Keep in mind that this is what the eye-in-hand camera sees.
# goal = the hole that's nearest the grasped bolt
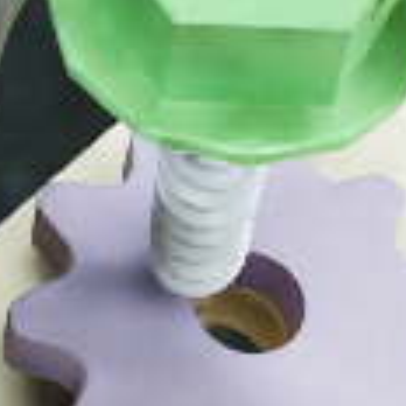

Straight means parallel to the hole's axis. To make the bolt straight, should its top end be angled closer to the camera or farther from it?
It should be angled farther from the camera.
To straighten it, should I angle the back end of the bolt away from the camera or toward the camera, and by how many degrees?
Away from the camera, 5.0 degrees
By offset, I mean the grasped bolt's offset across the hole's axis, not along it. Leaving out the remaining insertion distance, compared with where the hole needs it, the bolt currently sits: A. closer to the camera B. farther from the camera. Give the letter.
B
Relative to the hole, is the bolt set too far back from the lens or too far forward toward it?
Too far back from the lens, 1.0 mm.
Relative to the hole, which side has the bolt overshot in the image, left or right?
Left
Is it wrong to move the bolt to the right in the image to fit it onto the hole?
No
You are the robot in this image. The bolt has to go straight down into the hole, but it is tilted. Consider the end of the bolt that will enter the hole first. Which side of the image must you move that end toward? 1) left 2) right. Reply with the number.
1
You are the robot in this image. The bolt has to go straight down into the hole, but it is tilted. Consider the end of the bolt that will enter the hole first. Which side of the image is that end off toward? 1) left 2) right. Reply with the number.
2
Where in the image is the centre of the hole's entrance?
[249, 300]
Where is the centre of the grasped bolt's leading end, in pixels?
[195, 256]
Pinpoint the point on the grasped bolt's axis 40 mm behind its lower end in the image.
[232, 52]
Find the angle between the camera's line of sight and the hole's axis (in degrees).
31.6 degrees
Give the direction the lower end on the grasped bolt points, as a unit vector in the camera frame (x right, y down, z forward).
[-0.13, 0.53, 0.84]
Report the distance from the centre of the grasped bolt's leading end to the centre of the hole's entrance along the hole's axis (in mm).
2.9 mm
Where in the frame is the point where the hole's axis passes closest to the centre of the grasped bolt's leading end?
[254, 288]
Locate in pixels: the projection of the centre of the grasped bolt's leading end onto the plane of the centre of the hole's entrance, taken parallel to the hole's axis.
[190, 269]
